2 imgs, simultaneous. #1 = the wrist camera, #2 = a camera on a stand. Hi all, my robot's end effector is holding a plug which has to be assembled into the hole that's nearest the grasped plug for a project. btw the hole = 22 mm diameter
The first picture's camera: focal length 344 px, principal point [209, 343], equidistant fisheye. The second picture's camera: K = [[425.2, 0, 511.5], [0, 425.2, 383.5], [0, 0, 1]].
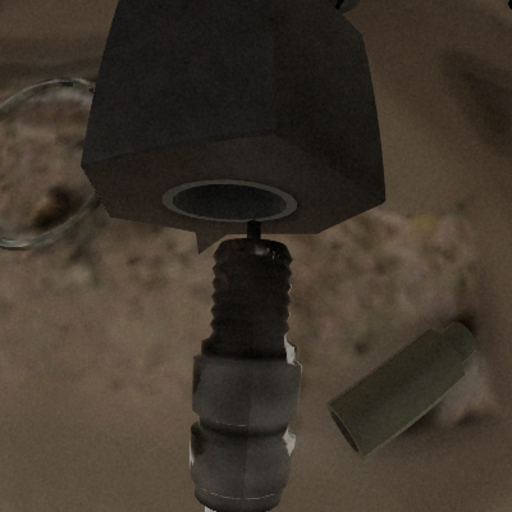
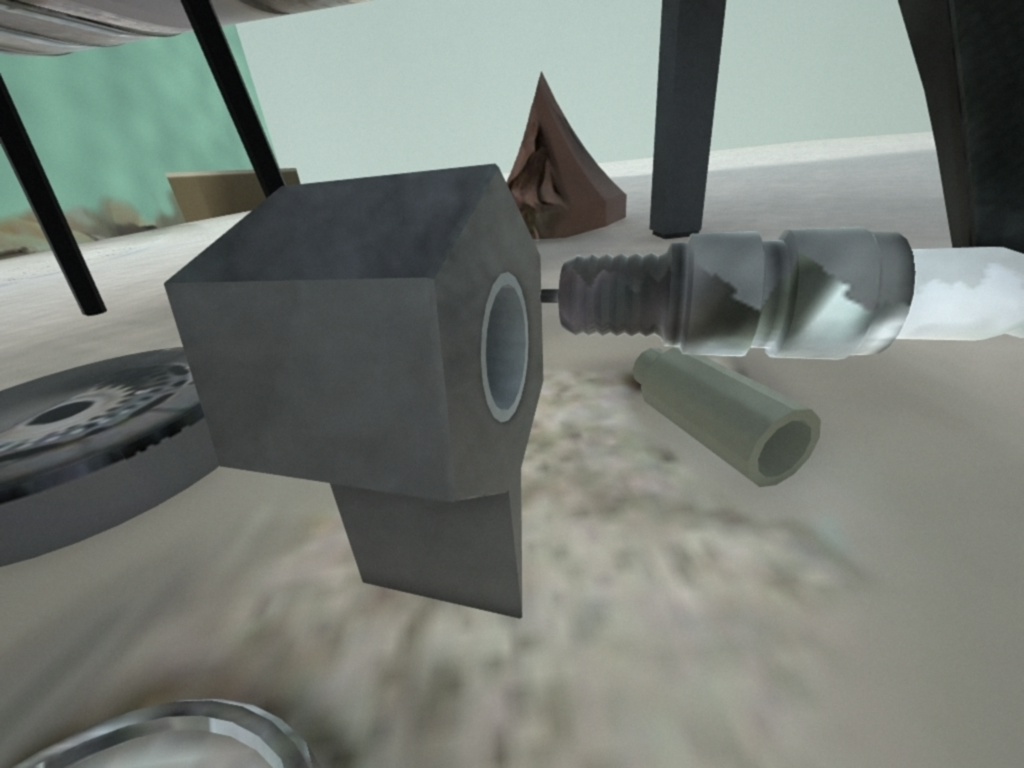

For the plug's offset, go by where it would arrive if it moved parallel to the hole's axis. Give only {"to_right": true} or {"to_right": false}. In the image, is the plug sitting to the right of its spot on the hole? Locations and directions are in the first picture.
{"to_right": true}
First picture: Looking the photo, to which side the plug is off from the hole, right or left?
Right
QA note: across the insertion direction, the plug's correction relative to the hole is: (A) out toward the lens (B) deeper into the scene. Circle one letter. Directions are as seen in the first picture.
B
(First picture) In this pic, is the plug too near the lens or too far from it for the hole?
Too near
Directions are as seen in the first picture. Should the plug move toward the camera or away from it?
away
